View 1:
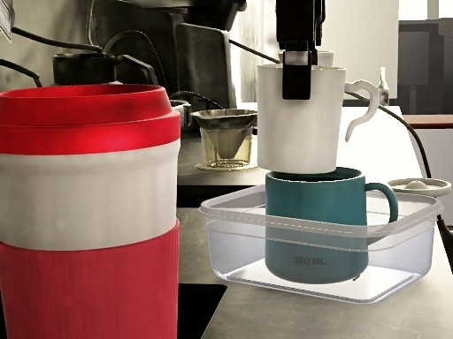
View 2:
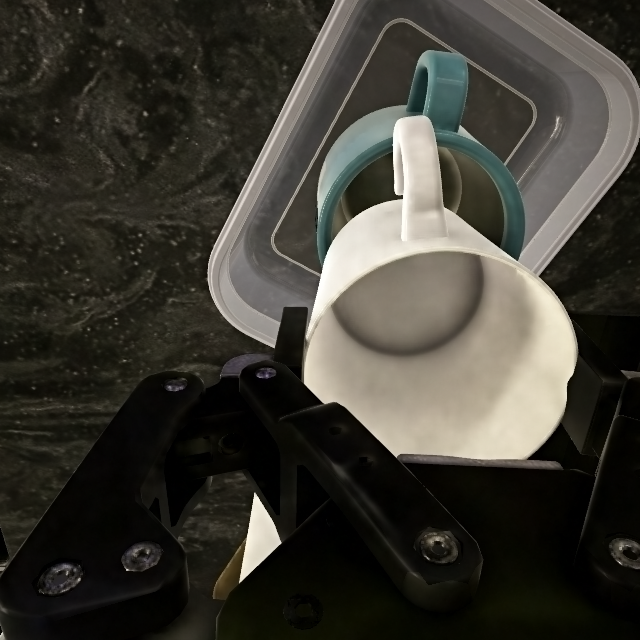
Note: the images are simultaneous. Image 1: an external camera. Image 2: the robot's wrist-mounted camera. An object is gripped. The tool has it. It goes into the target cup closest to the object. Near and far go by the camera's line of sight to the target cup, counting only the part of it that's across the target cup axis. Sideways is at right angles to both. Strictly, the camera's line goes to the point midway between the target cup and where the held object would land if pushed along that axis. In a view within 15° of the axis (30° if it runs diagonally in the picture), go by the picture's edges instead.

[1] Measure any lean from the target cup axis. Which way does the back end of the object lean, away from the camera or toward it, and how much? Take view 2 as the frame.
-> Toward the camera, 4 degrees.
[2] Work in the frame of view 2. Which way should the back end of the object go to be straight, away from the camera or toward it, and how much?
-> Away from the camera, 4 degrees.
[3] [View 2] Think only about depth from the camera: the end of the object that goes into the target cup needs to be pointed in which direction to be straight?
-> Toward the camera
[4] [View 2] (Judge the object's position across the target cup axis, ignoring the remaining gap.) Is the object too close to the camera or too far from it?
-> Too far
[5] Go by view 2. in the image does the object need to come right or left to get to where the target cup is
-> right
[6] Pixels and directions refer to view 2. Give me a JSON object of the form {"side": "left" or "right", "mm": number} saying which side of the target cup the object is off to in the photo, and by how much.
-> {"side": "left", "mm": 11.6}
